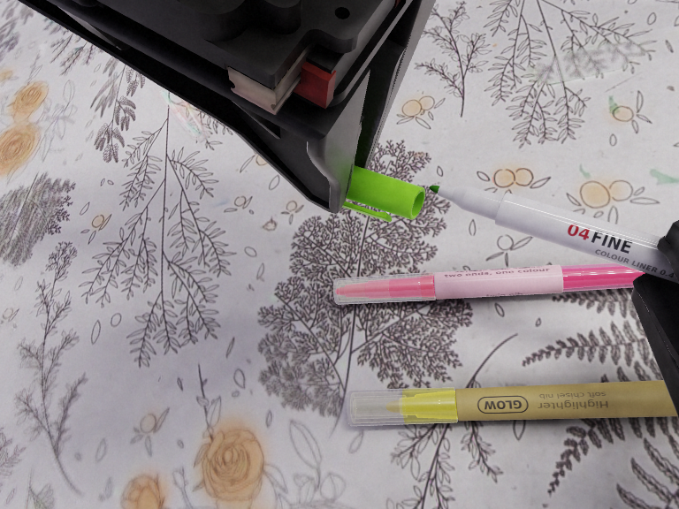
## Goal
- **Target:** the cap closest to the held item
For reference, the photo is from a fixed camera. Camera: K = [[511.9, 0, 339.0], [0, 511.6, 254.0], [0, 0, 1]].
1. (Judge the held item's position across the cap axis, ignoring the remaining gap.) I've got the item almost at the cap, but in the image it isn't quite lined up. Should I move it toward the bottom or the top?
bottom
